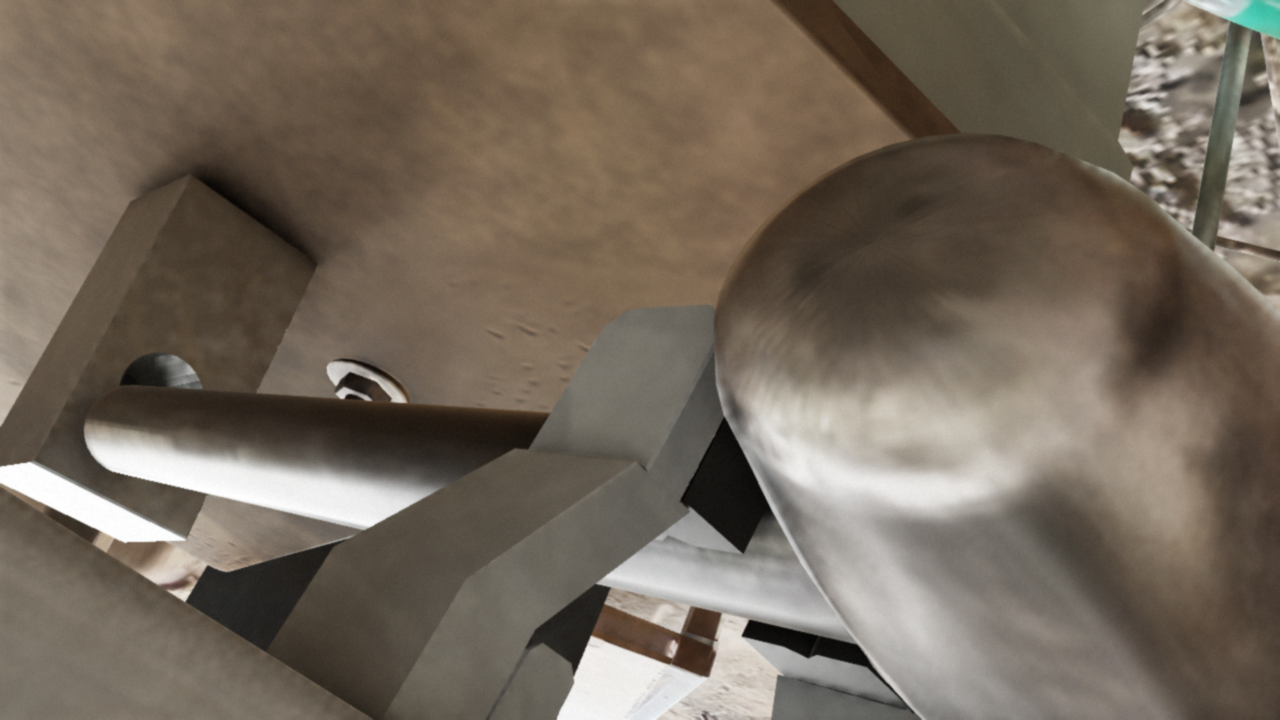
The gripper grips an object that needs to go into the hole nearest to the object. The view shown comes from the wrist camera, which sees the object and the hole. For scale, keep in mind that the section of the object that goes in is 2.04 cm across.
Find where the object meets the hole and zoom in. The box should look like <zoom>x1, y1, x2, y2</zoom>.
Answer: <zoom>0, 290, 410, 700</zoom>
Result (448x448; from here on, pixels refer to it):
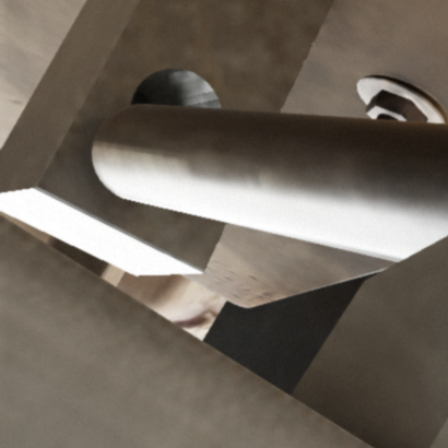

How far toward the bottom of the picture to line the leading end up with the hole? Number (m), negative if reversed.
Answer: -0.0065

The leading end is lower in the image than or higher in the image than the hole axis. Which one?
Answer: lower

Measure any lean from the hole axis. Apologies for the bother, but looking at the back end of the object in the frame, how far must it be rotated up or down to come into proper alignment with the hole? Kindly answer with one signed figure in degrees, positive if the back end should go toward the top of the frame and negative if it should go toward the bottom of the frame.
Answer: +6°

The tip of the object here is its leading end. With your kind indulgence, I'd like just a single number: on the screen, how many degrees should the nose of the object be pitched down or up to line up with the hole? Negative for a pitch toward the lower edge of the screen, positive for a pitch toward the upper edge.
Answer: -6°

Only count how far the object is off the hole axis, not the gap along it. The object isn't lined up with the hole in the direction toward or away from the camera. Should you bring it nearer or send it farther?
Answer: Farther

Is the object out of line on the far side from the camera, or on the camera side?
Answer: On the camera side, 17.3 mm.

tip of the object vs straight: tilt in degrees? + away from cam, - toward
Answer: +7°

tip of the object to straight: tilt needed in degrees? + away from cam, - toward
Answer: -7°
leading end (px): (142, 152)
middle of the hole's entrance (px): (177, 114)
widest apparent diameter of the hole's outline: 95 px
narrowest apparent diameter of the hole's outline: 89 px
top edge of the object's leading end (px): (133, 103)
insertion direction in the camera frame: [-0.72, 0.12, 0.68]
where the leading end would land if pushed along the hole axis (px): (106, 158)
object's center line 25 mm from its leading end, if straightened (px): (199, 142)
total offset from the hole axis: 0.0184 m
